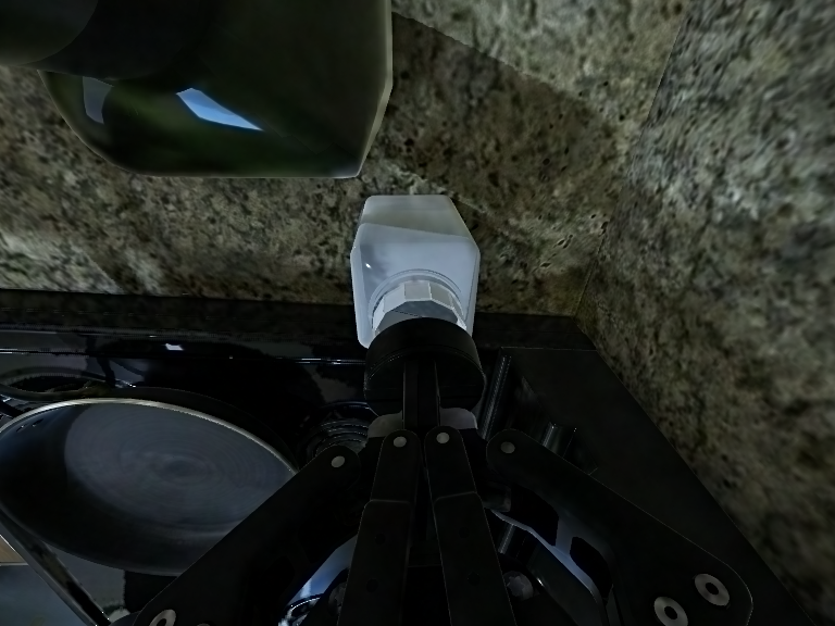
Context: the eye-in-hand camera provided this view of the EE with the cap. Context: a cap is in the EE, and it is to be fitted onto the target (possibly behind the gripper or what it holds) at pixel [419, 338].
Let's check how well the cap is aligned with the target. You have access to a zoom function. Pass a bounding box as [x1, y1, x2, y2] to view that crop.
[320, 230, 500, 410]
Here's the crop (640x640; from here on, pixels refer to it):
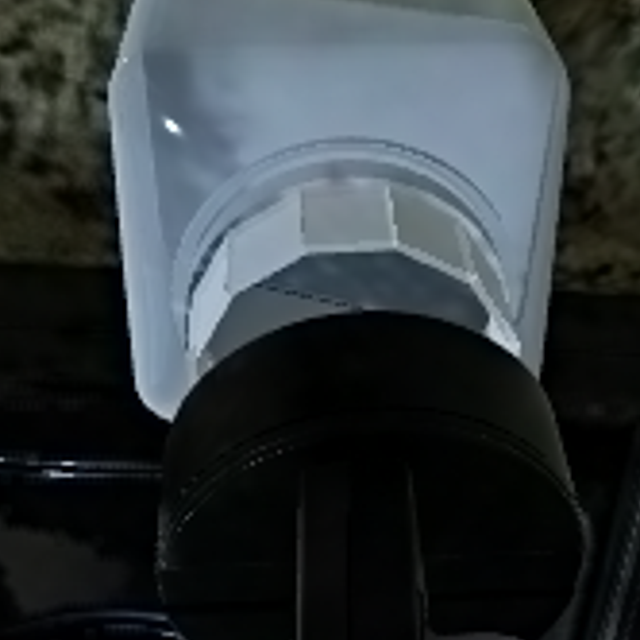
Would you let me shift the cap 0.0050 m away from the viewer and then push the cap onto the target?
Not yet. That move goes the wrong way. Swing the cap's back end 8° toward the viewer, pivoting on its leading end. Shift the cap 0.0050 m toward the viewer. Then guide it straight on.
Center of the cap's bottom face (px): x=361, y=459
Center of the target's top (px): x=354, y=387
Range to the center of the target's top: 18.5 cm
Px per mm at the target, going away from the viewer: 5.6
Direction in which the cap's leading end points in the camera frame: [-0.07, -0.63, 0.77]
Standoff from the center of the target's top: 0.0103 m
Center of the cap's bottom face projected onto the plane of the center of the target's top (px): x=356, y=415
